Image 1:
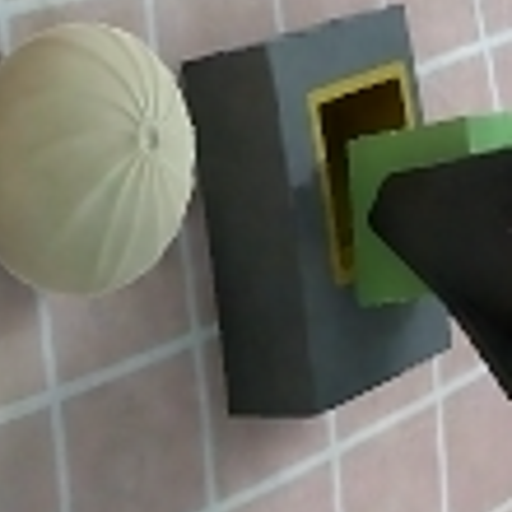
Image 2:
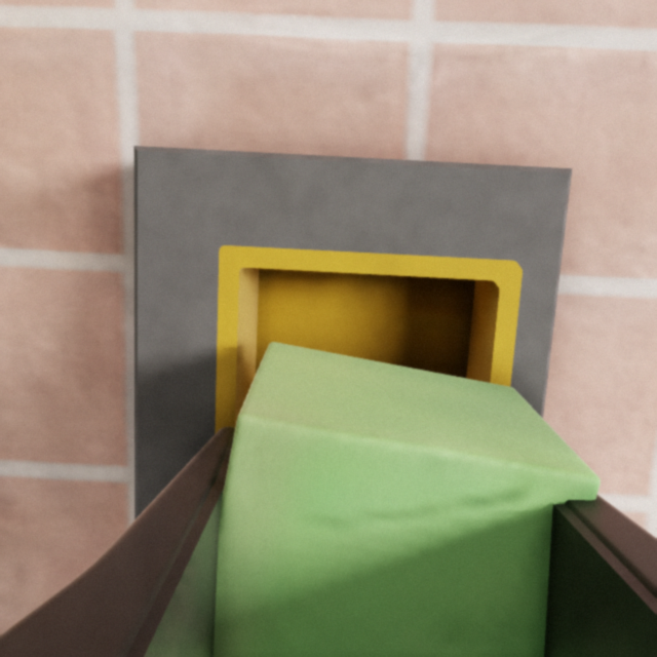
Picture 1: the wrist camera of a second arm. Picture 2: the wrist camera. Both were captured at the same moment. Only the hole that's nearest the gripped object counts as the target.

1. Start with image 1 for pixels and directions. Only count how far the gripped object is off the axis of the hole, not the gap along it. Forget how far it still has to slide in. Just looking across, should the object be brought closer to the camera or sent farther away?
closer
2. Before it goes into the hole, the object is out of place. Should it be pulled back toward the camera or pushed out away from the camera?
Pulled back
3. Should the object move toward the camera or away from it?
toward
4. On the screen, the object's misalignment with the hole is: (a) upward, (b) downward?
(b) downward
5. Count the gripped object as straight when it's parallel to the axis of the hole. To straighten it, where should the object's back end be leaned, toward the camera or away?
It should be leaned toward the camera.
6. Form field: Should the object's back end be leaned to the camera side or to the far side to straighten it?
The back end should be leaned 3° to the camera side.
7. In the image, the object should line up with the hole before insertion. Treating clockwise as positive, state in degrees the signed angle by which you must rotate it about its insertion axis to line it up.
-8°
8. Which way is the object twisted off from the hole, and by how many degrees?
Clockwise, 8°
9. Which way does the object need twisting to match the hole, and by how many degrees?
Counterclockwise, 8°
